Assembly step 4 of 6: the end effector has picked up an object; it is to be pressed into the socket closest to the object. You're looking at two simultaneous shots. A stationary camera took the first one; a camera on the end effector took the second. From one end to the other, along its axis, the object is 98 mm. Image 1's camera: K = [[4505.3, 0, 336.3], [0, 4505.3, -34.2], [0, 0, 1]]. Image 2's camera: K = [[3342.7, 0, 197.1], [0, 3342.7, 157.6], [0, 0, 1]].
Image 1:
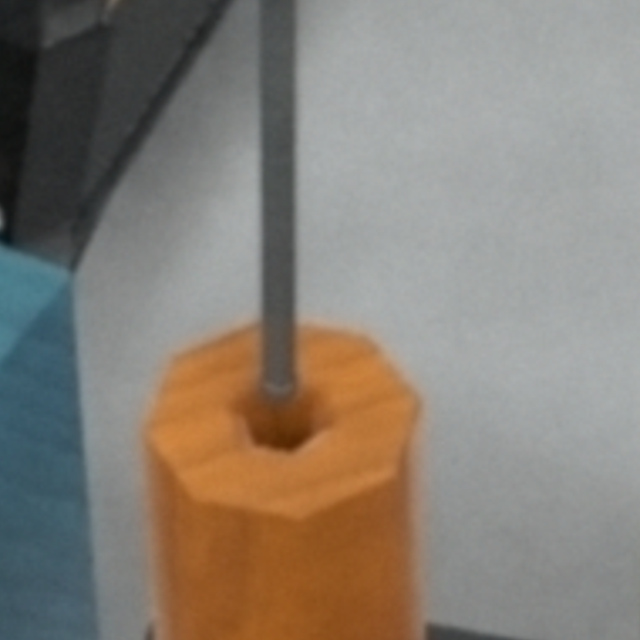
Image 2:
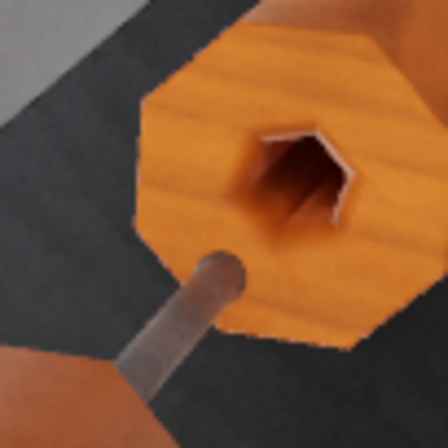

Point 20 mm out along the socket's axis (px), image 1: (275, 242)
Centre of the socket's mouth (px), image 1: (281, 413)
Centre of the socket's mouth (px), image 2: (292, 186)
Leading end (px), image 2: (225, 271)
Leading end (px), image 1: (279, 400)
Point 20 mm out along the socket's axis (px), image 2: (215, 268)
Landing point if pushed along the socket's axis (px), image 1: (281, 457)
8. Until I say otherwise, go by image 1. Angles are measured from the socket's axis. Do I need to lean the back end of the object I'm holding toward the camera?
Yes.
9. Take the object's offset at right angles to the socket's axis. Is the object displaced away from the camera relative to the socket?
No
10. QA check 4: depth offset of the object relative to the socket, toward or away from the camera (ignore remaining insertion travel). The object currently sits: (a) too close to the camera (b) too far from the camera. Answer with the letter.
a
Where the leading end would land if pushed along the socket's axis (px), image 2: (251, 243)
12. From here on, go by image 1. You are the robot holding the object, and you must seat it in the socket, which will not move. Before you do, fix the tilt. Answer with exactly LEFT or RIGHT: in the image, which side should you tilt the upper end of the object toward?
LEFT
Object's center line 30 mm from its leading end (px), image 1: (278, 109)
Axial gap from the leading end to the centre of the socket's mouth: 6.9 mm
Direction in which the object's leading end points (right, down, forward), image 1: [-0.01, 0.81, 0.58]
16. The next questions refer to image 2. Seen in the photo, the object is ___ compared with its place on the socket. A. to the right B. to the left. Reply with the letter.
B
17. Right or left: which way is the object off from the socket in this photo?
It's off to the left.
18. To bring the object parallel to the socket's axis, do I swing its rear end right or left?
Left
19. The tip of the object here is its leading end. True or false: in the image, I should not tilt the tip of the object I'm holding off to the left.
True
